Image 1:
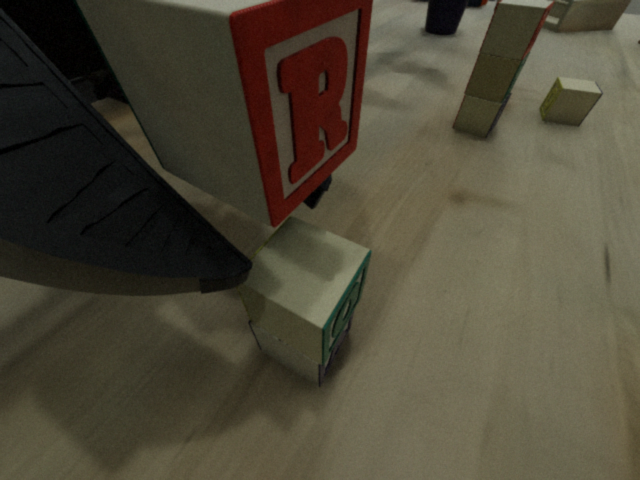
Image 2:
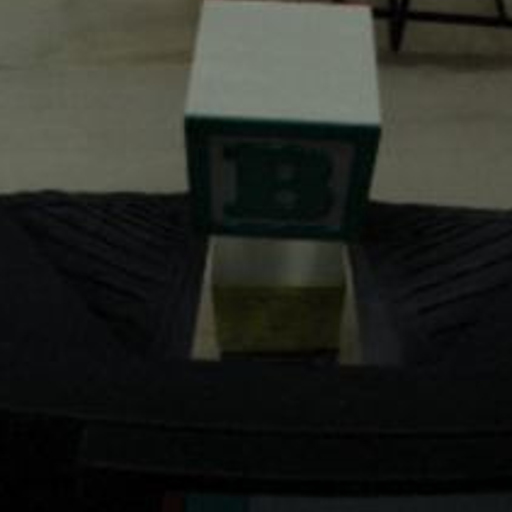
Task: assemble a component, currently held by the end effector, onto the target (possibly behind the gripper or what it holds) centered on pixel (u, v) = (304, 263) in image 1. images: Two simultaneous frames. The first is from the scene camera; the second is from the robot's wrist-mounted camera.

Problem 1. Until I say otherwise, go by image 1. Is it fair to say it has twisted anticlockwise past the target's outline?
No
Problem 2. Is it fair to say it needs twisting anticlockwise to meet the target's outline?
Yes
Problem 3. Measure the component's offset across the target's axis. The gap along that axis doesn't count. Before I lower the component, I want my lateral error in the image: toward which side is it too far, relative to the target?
The left.
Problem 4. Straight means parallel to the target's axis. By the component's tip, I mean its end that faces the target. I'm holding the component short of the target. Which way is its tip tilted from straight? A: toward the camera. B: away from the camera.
B
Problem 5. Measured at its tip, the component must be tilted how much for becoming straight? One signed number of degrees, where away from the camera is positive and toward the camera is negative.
-2°
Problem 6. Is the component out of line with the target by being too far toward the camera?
No
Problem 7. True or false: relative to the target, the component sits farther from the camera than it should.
True
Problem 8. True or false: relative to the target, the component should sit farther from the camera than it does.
False
